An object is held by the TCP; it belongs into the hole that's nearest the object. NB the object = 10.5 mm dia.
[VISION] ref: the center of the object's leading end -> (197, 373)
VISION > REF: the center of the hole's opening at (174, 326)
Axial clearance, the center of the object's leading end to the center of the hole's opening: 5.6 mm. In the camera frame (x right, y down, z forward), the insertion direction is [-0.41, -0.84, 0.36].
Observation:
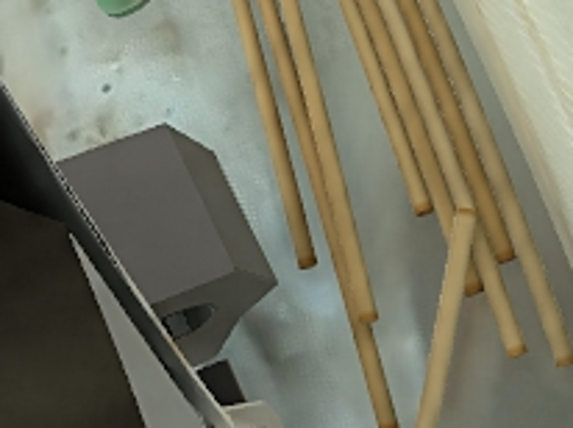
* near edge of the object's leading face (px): (195, 370)
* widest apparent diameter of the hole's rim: 86 px
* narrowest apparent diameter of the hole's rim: 23 px
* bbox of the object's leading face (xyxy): [165, 358, 228, 387]
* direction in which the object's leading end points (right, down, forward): [-0.42, -0.88, 0.23]
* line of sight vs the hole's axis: 74.5 degrees
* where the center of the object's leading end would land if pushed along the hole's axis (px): (182, 340)

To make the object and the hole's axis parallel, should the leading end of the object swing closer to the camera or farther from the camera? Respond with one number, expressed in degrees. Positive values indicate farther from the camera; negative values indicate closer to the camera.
7.9

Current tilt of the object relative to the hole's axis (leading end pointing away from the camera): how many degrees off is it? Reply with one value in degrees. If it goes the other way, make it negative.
-7.9

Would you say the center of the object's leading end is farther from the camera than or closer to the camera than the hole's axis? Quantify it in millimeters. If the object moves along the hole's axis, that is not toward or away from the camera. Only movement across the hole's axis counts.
farther, 8.9 mm
